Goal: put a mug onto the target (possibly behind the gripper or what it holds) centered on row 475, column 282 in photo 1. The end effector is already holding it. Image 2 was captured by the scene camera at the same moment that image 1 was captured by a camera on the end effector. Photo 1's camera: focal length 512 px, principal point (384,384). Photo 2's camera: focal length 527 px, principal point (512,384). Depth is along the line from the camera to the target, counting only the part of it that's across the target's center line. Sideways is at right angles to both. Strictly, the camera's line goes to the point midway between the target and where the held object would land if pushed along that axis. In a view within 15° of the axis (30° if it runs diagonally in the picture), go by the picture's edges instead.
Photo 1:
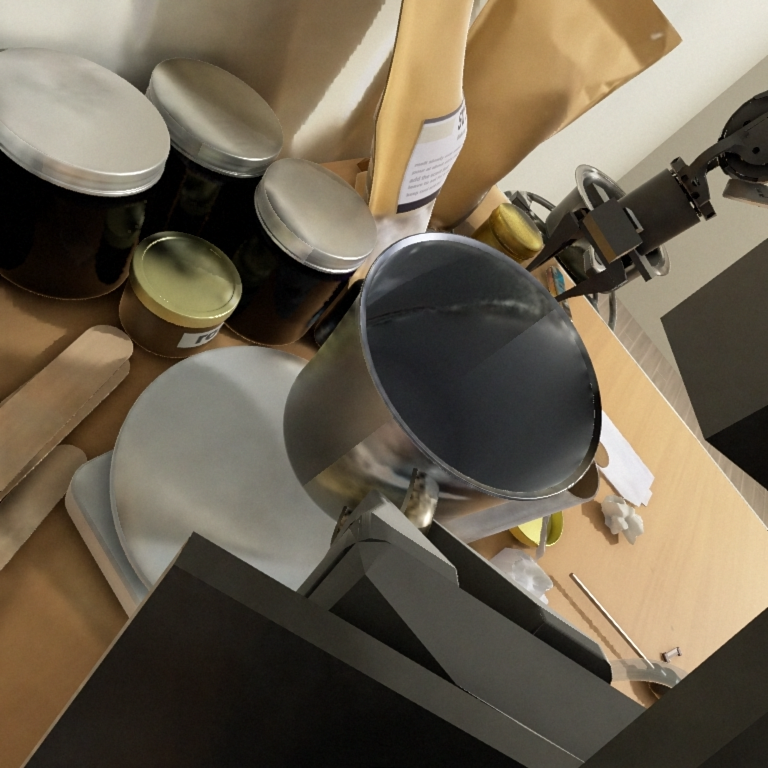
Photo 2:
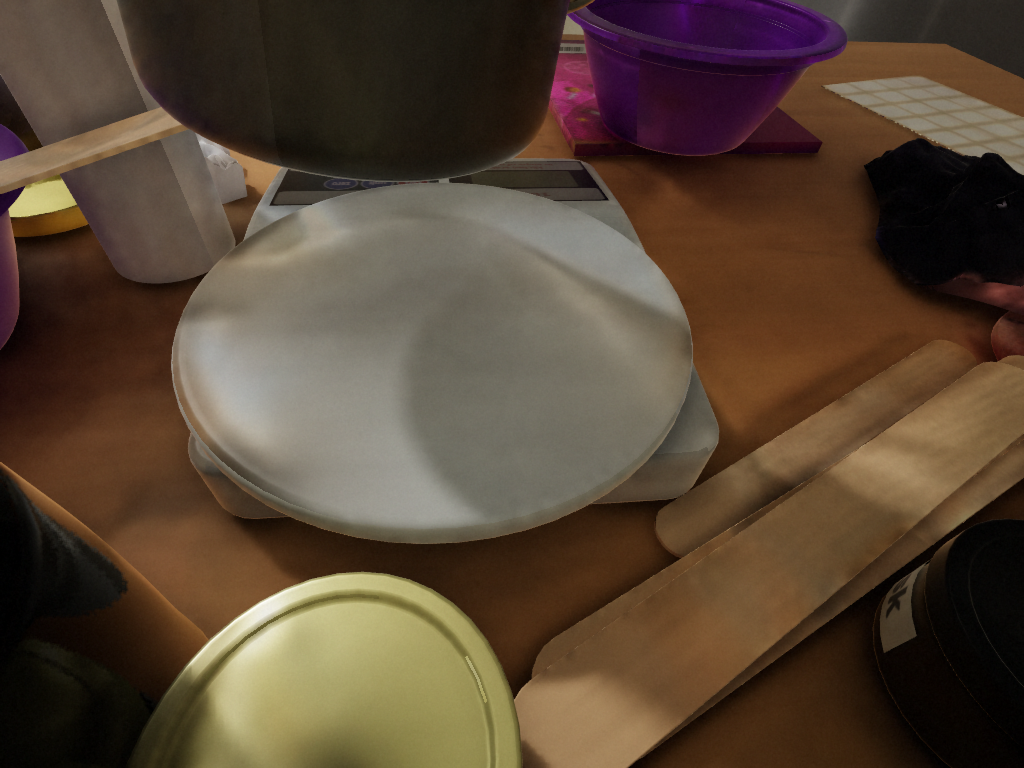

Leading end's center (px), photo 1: (375,438)
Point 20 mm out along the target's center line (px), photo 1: (299,462)
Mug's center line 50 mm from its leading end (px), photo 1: (434,395)
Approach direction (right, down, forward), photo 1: [-0.56, 0.46, 0.70]
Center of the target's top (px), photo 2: (444,299)
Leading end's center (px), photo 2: (360,97)
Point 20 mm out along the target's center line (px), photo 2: (441,243)
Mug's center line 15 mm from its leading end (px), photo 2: (359,28)
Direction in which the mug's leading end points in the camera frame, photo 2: [-0.19, 0.66, 0.72]
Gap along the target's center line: 54.5 mm
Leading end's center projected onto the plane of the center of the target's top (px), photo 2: (386,276)
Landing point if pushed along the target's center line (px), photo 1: (320,477)
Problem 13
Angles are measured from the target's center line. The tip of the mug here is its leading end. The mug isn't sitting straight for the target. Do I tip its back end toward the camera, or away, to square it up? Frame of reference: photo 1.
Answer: Away
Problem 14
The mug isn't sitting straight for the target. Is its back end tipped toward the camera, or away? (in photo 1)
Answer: Toward
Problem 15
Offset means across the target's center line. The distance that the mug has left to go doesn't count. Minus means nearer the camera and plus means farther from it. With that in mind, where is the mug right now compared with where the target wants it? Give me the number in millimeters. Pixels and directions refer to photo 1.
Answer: +18.2 mm
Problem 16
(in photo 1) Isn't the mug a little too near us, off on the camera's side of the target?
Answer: No
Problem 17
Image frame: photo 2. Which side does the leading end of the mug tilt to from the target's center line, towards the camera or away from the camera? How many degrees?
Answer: Away, 1°
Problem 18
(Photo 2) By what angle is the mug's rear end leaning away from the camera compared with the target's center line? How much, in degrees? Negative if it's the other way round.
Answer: -1
